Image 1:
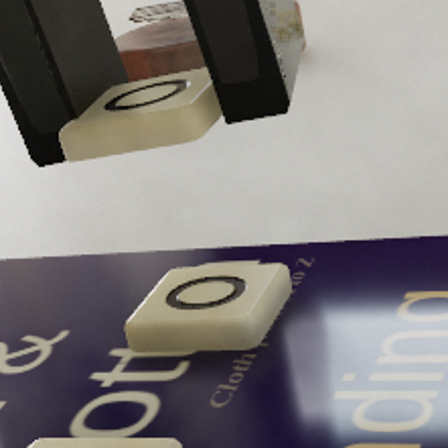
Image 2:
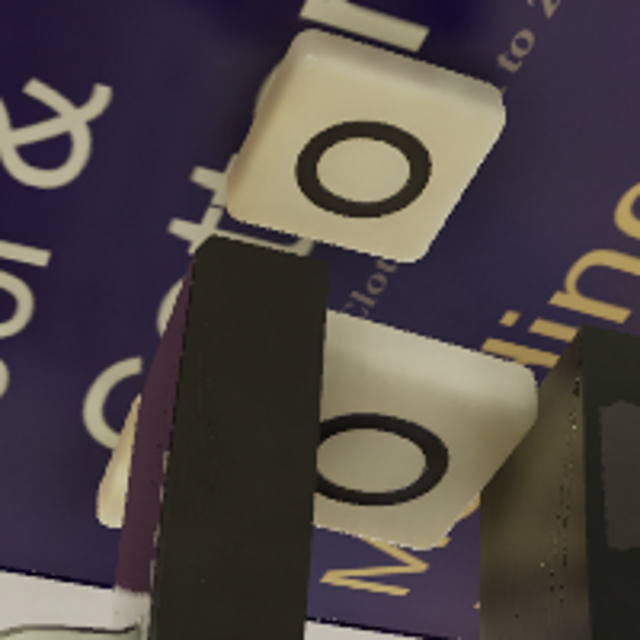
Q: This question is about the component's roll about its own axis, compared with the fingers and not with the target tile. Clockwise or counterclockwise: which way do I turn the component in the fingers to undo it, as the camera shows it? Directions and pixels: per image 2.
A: counterclockwise

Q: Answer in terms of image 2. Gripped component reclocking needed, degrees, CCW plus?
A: +5°

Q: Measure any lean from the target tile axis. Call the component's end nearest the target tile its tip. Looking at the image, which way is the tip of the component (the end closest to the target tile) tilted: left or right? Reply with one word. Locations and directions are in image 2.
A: right

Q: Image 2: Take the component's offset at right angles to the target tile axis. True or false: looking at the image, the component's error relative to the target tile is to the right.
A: False

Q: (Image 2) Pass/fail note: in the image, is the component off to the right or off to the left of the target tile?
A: Off to the left

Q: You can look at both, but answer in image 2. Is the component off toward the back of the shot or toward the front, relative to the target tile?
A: Toward the back

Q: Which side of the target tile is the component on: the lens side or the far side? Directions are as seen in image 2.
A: the far side

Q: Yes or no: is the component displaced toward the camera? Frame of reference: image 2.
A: No
